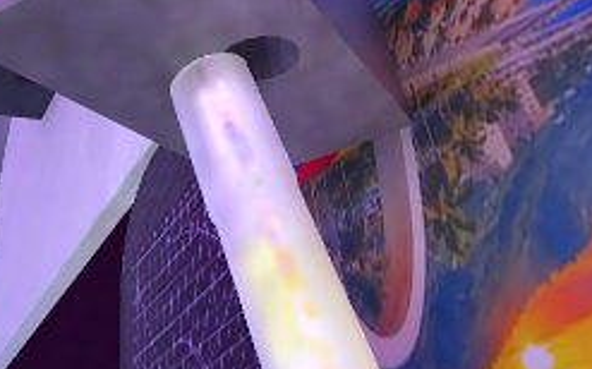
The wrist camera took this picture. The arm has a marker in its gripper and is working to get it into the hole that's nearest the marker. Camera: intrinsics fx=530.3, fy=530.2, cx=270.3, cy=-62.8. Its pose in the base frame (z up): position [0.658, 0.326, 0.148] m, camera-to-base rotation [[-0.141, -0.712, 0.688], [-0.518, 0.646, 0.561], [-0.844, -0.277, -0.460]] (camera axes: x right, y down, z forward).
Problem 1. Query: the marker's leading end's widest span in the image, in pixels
80 px
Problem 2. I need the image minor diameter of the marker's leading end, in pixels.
42 px
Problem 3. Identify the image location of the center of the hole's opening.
(259, 59)
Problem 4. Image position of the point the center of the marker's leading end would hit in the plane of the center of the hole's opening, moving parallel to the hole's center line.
(206, 63)
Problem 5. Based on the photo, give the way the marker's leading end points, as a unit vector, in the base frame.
[0.97, 0.16, 0.19]
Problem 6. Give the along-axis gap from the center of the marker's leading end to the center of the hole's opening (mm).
2.1 mm
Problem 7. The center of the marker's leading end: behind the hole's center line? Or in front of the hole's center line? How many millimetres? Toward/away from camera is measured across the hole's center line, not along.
In front, 1.1 mm
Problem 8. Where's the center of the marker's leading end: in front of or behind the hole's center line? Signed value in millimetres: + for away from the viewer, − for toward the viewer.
-1.1
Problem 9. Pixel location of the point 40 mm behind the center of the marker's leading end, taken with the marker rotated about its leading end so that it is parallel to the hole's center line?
(226, 363)
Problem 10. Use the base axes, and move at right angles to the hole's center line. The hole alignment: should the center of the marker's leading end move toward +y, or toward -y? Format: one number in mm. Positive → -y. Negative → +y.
4.1
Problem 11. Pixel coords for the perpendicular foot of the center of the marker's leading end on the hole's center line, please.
(261, 69)
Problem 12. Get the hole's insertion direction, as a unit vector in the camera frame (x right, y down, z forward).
[-0.14, -0.71, 0.69]
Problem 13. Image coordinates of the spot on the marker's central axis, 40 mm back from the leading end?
(305, 334)
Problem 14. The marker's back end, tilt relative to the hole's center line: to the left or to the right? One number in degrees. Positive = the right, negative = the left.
15
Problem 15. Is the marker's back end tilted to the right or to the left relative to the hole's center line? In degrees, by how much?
Right, 15°
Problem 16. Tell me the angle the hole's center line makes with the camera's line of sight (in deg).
59°
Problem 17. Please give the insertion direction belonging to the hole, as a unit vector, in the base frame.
[1.00, 0.00, 0.00]
